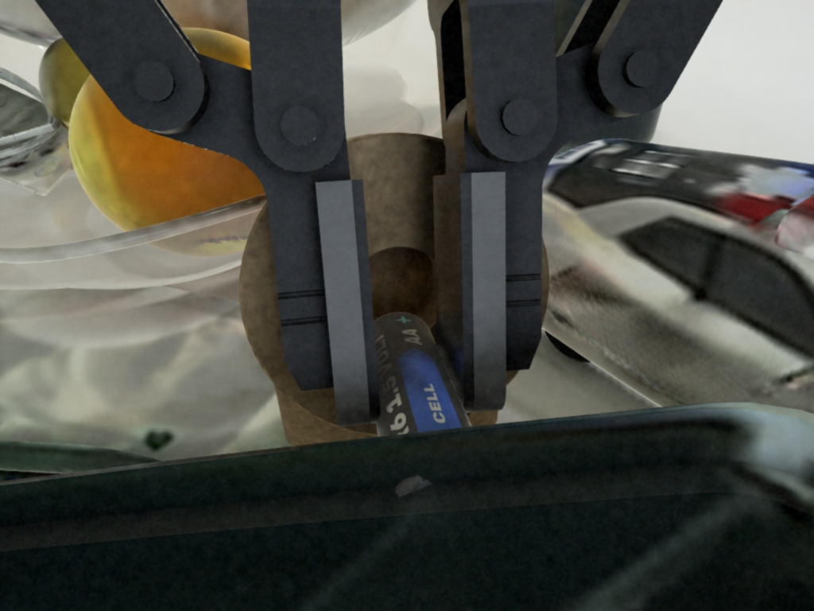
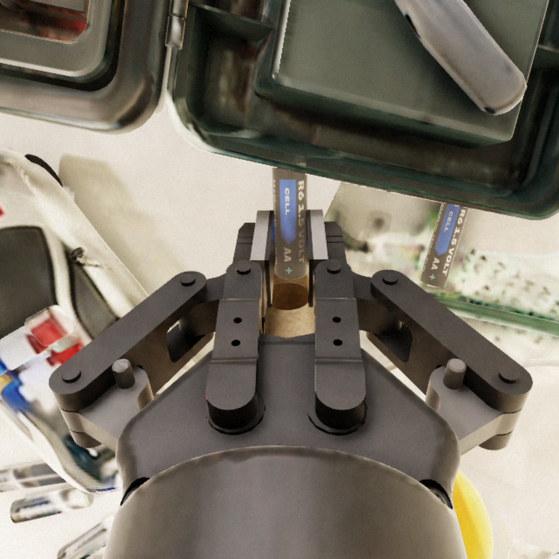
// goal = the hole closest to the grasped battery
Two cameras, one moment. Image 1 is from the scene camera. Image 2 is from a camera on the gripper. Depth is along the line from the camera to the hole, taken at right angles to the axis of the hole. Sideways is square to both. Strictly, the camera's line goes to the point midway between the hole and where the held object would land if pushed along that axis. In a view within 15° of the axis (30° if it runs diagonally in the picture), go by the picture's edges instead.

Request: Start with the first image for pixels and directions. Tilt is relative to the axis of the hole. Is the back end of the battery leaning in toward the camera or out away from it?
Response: away
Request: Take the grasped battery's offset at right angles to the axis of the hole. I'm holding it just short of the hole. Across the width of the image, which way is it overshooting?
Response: To the left.
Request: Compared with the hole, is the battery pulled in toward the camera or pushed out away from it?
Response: Pushed out
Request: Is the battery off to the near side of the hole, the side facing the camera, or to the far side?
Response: far
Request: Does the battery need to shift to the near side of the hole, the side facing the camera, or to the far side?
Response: near
